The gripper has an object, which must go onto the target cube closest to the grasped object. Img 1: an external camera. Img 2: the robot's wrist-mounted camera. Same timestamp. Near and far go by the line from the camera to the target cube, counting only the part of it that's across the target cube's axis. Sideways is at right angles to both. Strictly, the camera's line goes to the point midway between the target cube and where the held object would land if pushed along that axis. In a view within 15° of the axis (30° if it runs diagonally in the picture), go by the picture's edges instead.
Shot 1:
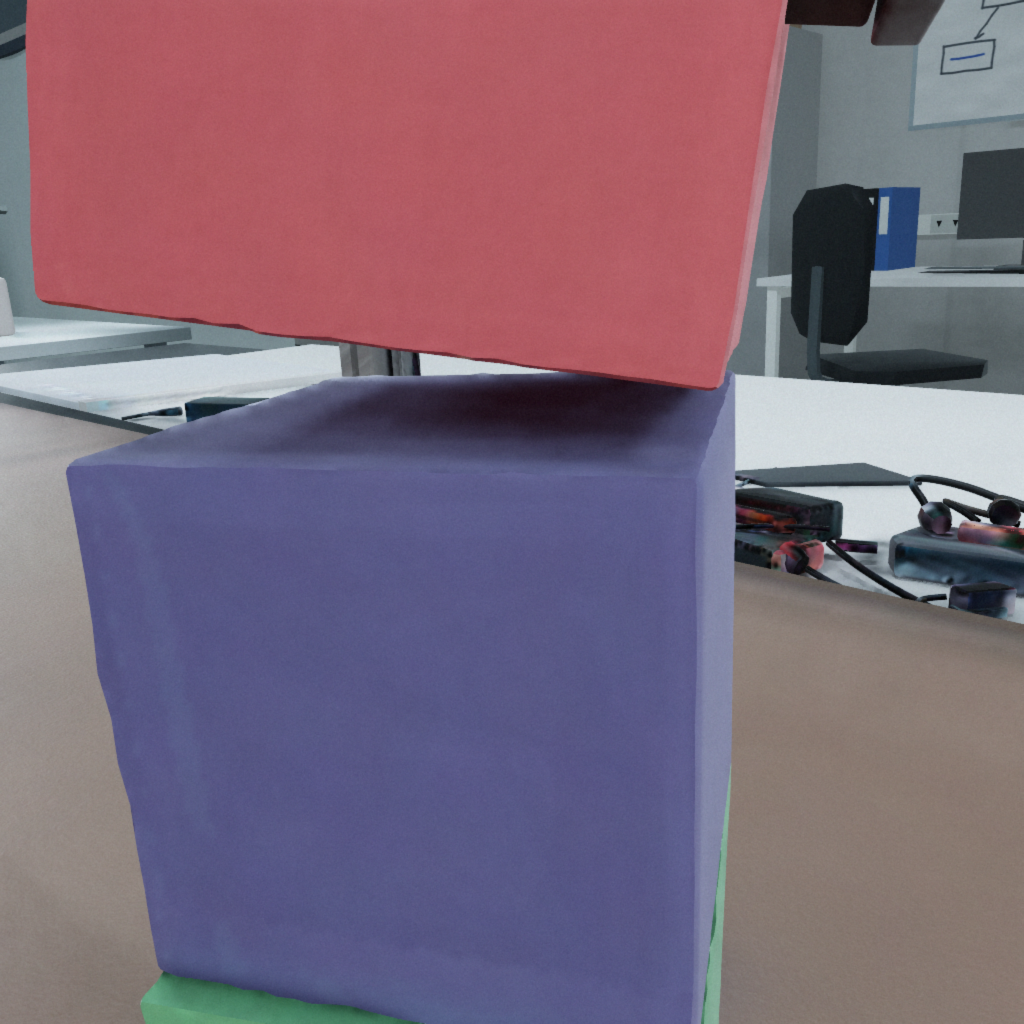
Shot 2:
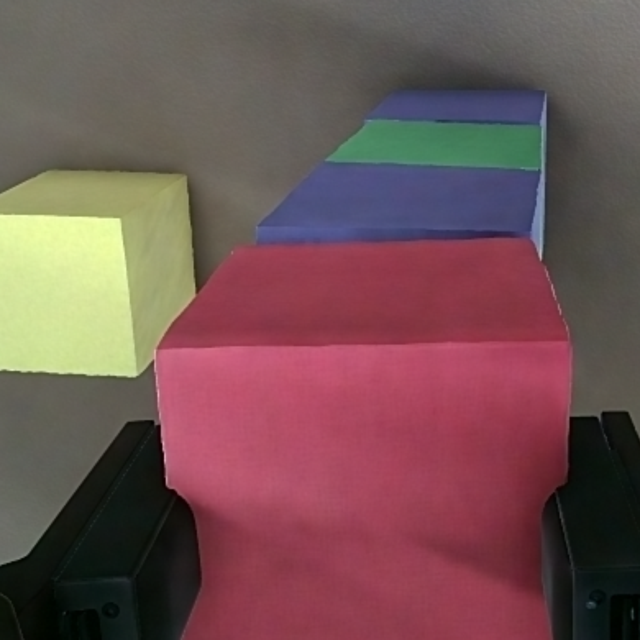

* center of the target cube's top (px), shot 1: (459, 405)
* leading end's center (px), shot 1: (456, 333)
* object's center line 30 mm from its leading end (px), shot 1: (483, 39)
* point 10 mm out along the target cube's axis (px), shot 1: (453, 316)
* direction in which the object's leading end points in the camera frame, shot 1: [-0.11, 0.96, 0.25]
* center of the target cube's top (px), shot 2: (393, 361)
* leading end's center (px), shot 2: (388, 379)
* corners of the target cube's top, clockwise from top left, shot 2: (252, 222), (533, 230), (529, 493), (267, 478)
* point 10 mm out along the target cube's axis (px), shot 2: (385, 382)
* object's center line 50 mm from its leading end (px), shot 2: (373, 508)
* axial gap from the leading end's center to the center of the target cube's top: 8.1 mm
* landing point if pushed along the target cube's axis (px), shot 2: (394, 361)
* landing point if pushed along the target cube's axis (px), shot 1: (460, 406)
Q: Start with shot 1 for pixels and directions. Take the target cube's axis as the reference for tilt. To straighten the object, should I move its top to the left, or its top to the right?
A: Top to the left
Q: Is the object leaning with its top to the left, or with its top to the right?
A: Top to the right
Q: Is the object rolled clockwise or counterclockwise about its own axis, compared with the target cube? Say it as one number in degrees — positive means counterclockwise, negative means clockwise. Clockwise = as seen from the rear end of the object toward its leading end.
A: +1
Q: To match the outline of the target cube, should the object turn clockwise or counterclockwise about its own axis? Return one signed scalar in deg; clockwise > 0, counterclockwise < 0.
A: +1
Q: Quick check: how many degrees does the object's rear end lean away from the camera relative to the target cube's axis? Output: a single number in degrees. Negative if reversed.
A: +1
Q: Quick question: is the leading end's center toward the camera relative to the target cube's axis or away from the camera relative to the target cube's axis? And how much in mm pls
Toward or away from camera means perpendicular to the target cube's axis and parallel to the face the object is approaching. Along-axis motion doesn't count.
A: toward, 0.2 mm
